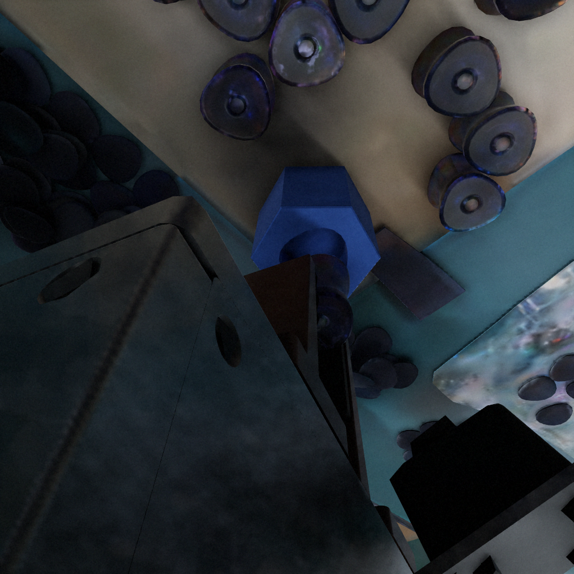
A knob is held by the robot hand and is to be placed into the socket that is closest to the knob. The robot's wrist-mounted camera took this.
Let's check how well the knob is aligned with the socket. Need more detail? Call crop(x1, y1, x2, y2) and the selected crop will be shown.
crop(270, 220, 400, 350)
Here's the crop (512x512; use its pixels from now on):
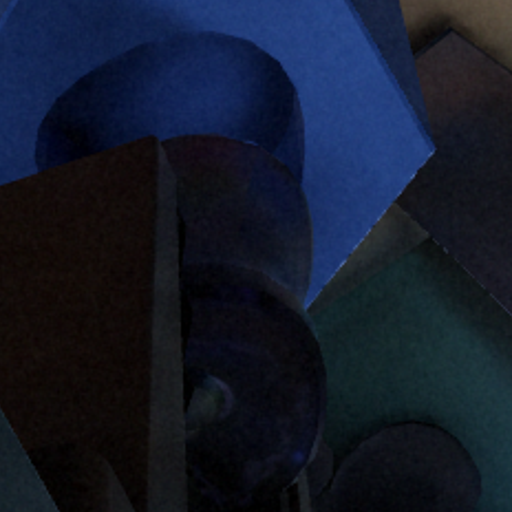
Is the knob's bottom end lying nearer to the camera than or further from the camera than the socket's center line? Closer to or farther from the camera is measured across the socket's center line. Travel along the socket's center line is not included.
further
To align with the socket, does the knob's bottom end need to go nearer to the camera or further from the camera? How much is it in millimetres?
nearer, 2.0 mm
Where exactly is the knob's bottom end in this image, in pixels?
[182, 247]
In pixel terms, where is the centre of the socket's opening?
[177, 153]
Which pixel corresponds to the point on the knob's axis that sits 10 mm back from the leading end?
[184, 320]
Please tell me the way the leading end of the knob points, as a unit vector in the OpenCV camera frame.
[0.04, -0.60, 0.80]
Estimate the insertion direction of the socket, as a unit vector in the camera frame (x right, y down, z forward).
[0.04, -0.60, 0.80]
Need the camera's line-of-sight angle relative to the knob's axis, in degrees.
36°
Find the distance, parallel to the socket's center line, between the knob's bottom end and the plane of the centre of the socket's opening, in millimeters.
11.8 mm
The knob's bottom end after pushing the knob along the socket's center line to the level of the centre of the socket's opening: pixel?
[180, 171]
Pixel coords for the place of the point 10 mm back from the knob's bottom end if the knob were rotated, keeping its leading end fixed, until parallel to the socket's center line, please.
[184, 319]
